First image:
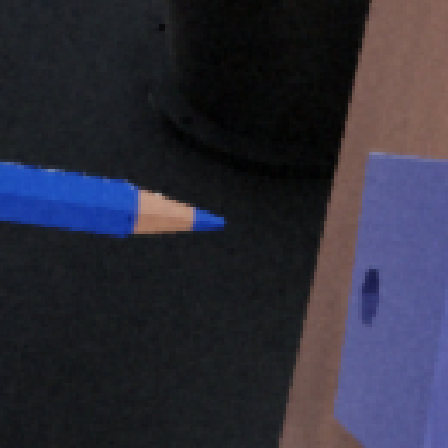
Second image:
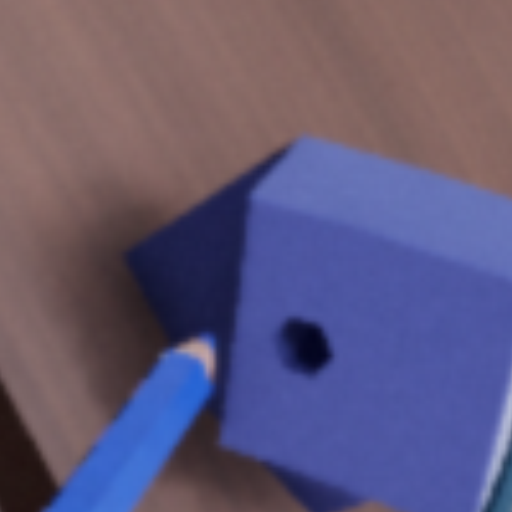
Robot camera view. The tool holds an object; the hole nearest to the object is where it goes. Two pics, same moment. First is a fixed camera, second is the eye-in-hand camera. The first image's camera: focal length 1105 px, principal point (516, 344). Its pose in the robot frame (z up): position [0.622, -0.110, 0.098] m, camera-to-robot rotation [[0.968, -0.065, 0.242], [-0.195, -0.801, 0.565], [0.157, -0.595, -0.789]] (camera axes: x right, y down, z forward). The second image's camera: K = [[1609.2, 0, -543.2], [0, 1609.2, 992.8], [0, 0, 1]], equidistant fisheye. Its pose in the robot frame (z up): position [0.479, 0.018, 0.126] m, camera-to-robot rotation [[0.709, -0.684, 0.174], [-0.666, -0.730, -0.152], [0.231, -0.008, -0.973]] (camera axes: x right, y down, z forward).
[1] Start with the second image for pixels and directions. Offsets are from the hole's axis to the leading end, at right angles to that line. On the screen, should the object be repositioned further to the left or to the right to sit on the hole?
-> It should be repositioned further to the right.
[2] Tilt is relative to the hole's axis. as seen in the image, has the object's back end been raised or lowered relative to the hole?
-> it's been raised.
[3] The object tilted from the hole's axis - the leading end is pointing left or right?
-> Left
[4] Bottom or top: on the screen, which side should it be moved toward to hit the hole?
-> bottom
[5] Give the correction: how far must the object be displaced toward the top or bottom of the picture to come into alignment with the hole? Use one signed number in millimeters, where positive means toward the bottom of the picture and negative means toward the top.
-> +5 mm
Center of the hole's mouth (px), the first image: (369, 297)
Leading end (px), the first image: (223, 223)
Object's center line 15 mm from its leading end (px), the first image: (100, 205)
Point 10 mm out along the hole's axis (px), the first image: (293, 289)
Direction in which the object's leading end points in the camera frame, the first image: [0.88, 0.10, 0.47]
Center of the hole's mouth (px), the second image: (302, 347)
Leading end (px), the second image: (210, 339)
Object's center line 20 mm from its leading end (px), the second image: (161, 408)
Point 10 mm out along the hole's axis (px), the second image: (280, 378)
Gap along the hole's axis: 18 mm
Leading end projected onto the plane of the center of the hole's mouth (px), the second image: (254, 284)
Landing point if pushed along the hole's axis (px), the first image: (360, 240)
